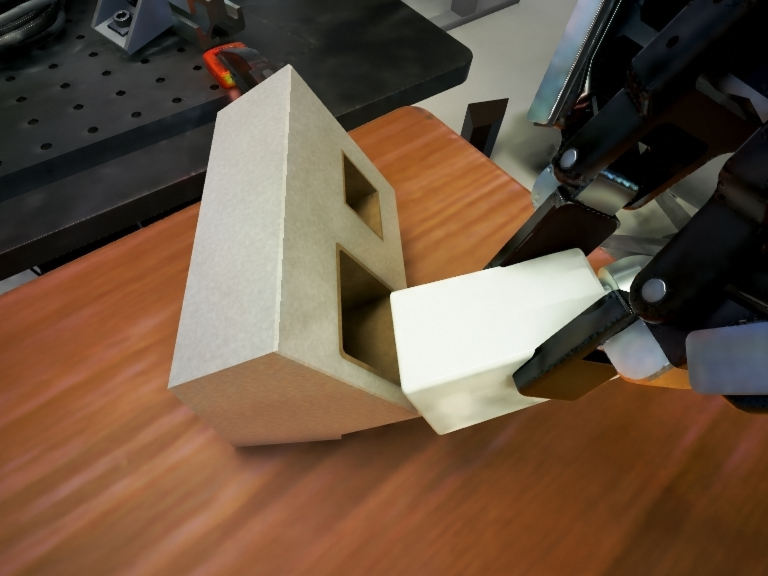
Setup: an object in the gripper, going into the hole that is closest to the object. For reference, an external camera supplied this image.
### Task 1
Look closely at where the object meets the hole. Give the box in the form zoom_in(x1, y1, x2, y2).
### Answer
zoom_in(210, 116, 670, 576)
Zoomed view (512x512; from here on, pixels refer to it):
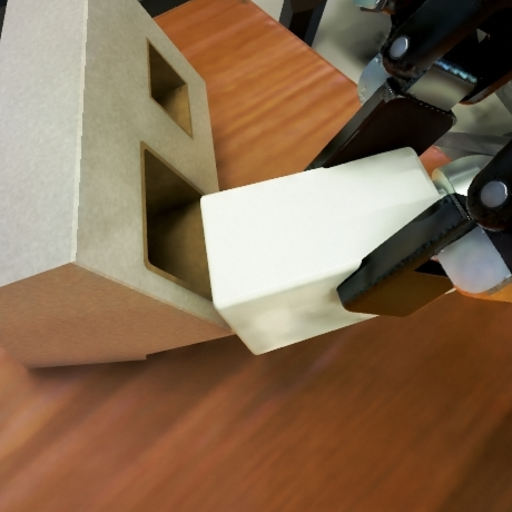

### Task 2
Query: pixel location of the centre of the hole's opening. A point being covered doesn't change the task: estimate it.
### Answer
[180, 224]

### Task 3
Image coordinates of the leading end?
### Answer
[226, 277]

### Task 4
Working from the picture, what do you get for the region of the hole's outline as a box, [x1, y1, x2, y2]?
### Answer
[143, 146, 215, 297]

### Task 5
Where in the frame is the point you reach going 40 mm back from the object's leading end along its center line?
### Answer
[368, 237]

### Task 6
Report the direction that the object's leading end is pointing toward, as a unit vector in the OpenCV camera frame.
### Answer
[-0.92, 0.31, 0.23]

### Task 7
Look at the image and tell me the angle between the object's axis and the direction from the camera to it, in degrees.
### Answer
78 degrees

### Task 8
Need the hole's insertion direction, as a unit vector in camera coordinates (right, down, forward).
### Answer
[-0.86, 0.32, 0.39]

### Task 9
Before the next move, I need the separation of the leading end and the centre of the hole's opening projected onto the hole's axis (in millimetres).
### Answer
9.3 mm

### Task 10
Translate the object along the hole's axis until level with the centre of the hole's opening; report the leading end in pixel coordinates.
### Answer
[198, 285]

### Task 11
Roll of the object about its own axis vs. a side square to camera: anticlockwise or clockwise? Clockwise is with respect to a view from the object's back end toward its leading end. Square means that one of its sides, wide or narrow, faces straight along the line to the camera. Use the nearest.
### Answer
clockwise

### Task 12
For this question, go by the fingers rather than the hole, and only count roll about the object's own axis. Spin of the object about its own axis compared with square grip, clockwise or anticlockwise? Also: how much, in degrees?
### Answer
clockwise, 2 degrees

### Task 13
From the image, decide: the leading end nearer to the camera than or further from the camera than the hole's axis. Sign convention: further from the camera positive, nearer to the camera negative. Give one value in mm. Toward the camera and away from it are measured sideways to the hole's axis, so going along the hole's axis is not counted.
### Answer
-0.8

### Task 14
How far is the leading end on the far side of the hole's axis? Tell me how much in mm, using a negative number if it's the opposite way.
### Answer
-0.8

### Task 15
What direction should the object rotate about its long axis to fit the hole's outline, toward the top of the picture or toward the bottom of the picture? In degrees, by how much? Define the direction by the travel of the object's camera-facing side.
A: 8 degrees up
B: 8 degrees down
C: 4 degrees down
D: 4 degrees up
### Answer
B

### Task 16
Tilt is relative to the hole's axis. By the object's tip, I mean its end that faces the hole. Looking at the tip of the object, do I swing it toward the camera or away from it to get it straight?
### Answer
Away
